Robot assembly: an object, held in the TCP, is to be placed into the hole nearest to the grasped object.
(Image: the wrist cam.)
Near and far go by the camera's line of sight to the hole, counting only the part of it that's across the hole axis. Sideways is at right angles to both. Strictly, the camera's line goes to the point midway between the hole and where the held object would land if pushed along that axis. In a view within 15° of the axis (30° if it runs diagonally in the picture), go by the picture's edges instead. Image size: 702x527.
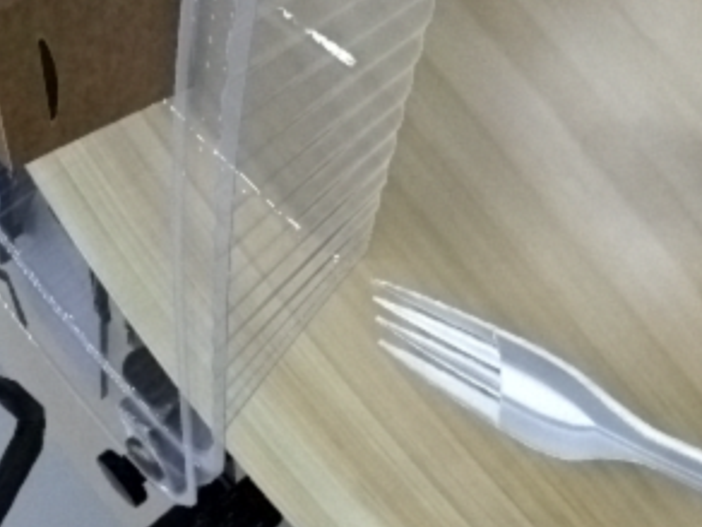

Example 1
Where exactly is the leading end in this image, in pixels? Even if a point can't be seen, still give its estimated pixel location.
(374, 308)
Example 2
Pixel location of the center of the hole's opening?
(50, 78)
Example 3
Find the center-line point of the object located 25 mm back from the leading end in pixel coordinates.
(459, 354)
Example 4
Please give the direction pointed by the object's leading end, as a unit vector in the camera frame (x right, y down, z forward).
[-0.79, -0.31, 0.52]
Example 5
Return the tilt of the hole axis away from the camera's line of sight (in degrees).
34
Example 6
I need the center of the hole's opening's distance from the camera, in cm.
24.9 cm
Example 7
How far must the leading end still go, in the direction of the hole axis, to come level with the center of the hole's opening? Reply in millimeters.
126 mm
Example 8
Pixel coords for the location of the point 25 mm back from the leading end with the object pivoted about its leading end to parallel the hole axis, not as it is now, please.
(464, 365)
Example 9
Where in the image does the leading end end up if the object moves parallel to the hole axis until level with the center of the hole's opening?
(79, 110)
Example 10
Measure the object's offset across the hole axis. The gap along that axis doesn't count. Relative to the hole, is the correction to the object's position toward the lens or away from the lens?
Toward the lens
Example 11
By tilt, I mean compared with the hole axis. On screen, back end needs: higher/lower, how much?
Lower, 3°
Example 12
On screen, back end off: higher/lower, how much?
Higher, 3°
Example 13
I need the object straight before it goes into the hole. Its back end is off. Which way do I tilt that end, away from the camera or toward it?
Away from the camera.
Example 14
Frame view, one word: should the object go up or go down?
up
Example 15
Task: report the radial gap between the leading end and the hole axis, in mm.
17
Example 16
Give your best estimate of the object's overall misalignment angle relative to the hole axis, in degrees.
12
